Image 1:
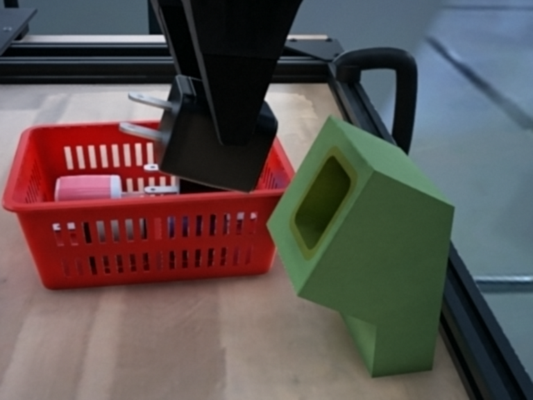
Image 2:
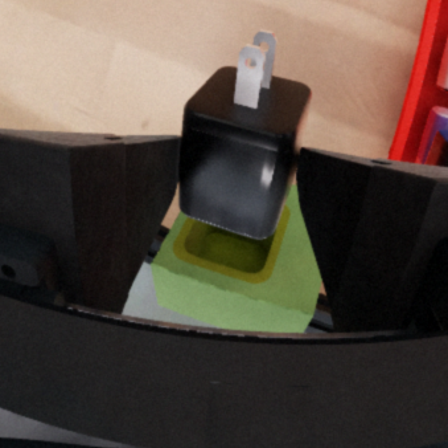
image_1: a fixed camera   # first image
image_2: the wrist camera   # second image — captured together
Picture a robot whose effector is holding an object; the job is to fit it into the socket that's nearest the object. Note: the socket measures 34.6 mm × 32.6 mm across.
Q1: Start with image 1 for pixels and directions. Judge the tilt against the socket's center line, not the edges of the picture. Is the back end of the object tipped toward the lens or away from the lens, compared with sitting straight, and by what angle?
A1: Away from the lens, 2.0°
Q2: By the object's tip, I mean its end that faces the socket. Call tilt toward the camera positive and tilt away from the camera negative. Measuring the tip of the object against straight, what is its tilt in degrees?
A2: +2.0°
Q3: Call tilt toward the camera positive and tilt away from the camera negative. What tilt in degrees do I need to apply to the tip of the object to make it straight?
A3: -2.0°
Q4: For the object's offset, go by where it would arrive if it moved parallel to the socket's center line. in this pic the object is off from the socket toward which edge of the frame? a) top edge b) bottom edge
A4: a
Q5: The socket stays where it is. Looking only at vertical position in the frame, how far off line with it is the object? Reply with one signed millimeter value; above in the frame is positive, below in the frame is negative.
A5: +10.6 mm
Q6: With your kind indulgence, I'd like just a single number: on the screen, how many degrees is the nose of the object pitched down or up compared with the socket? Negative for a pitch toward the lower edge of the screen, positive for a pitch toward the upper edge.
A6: +8.9°
